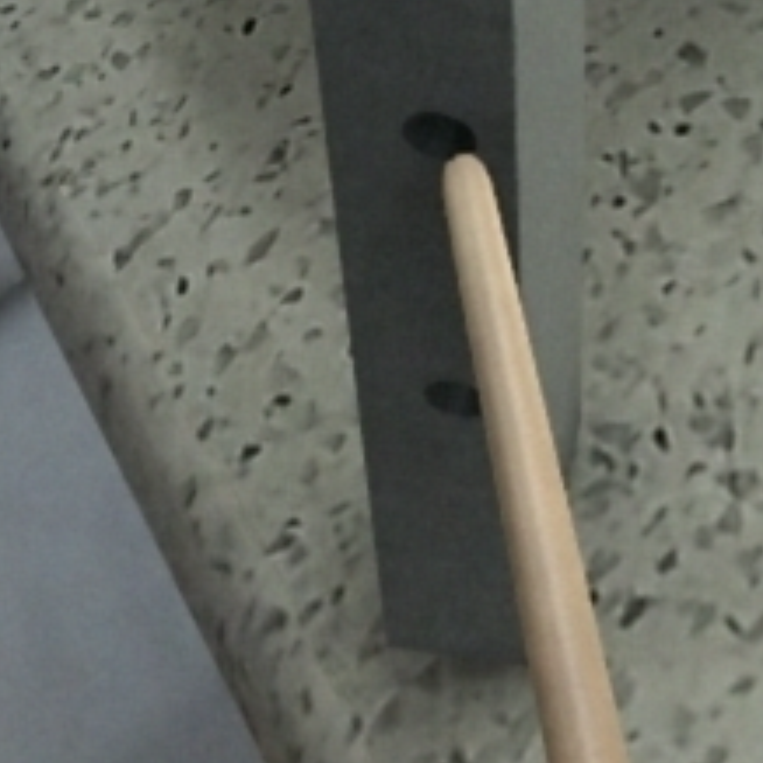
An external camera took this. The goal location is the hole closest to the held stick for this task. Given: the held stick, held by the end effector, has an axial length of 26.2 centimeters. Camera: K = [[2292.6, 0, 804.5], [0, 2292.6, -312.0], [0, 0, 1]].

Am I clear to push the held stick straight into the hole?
No. Tilt the held stick's back end 24 degrees to the left, pivoting on its leading end. Move the held stick 2.1 mm to the left and 4.7 mm away from the viewer. Then guide it straight in.

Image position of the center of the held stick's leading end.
(460, 159)

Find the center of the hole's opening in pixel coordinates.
(439, 136)

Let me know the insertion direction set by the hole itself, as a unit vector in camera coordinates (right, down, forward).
[0.11, -0.67, 0.73]

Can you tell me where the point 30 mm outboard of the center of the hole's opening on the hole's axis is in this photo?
(340, 488)

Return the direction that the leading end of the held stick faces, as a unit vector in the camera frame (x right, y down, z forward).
[-0.27, -0.74, 0.61]

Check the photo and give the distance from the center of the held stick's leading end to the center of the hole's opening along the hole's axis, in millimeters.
4.7 mm

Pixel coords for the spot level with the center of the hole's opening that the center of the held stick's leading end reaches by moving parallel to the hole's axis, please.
(474, 109)

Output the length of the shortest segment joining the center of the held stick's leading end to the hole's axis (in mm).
5.1 mm
